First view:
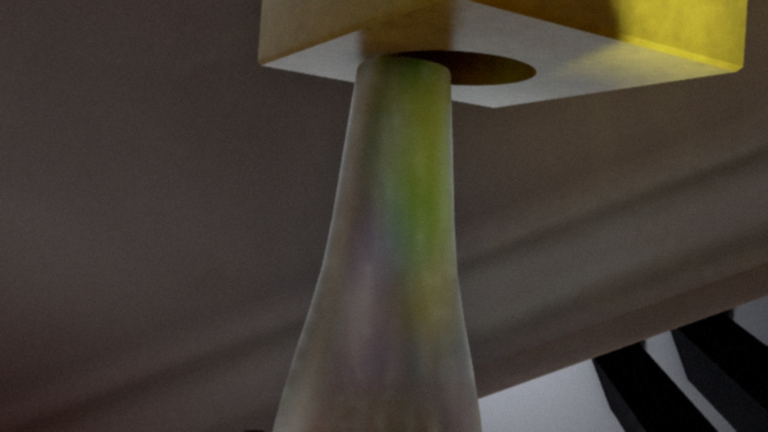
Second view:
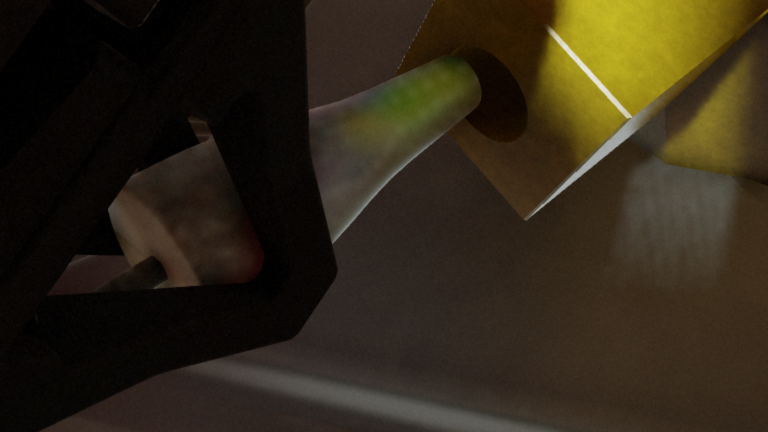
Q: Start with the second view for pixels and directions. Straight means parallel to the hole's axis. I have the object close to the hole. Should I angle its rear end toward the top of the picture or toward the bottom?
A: Bottom
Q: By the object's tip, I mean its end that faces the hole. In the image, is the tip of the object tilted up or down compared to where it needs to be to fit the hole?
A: down
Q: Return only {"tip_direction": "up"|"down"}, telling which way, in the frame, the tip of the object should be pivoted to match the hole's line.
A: {"tip_direction": "up"}
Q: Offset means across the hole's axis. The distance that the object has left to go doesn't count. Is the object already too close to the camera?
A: No
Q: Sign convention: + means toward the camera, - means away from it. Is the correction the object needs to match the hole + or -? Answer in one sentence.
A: The correction is +.
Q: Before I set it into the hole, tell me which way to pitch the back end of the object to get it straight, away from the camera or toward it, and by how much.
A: Away from the camera by 2°
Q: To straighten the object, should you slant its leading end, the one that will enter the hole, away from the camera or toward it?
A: toward
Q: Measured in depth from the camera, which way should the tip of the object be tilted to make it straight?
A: Toward the camera
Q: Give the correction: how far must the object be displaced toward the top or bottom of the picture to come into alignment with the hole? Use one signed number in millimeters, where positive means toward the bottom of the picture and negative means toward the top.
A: +4.9 mm
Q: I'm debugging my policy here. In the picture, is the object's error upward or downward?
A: Upward
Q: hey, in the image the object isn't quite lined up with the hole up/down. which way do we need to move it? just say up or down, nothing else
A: down
